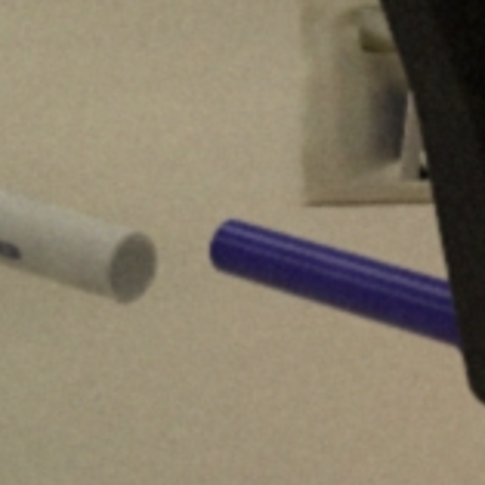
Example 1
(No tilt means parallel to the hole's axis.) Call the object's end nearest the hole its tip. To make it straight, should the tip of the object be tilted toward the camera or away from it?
The tip should be tilted 3° toward the camera.

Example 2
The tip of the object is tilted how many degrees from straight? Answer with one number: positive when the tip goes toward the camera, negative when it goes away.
-3°

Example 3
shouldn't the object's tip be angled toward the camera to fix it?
yes

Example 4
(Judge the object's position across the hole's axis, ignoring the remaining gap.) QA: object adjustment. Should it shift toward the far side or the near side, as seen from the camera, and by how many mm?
Far side, 2.8 mm

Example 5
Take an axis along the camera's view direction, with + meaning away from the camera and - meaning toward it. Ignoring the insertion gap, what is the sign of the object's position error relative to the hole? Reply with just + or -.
-

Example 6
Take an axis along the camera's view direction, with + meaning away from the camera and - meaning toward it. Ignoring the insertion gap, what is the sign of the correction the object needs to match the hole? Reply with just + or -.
+

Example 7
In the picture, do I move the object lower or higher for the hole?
Move it lower in the picture.
